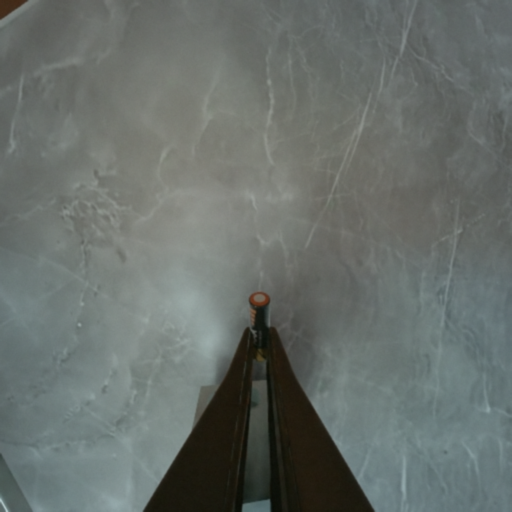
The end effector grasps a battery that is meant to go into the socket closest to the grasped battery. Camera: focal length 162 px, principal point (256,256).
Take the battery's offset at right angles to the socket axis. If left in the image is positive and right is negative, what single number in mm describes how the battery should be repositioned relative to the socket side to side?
+4 mm
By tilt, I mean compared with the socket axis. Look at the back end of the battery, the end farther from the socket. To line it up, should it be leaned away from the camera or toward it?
Away
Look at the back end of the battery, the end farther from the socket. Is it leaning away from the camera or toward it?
Toward it
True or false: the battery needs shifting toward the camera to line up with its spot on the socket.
True
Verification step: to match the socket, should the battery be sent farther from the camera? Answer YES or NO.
NO
